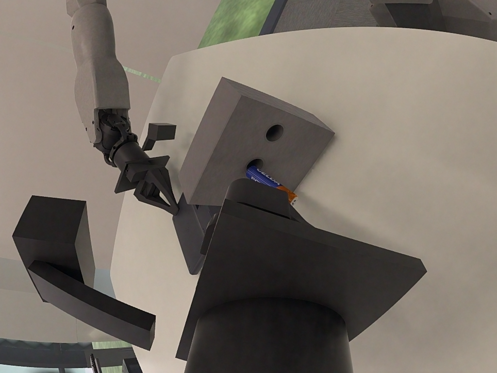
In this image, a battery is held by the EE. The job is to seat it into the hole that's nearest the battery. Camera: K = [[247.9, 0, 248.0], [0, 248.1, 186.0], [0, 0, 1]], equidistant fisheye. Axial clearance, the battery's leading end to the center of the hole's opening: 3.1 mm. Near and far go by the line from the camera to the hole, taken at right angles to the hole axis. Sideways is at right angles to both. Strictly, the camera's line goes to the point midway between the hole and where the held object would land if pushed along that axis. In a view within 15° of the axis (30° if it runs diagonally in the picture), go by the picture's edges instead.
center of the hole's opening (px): x=254, y=166
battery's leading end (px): x=250, y=171
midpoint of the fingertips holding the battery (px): x=273, y=198
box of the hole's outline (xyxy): [246, 158, 263, 173]
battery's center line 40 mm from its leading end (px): x=290, y=199
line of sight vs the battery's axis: 58°
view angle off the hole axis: 48°
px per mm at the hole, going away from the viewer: 0.9
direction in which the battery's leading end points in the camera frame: [-0.69, -0.52, 0.51]
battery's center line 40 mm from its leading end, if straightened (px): x=274, y=208
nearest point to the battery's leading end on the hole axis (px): x=256, y=168
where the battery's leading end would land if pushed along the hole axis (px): x=248, y=168
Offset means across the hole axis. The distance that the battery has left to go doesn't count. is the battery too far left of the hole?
yes
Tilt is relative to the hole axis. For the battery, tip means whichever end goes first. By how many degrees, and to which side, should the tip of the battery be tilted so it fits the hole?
18° to the right
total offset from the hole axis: 5.5 mm
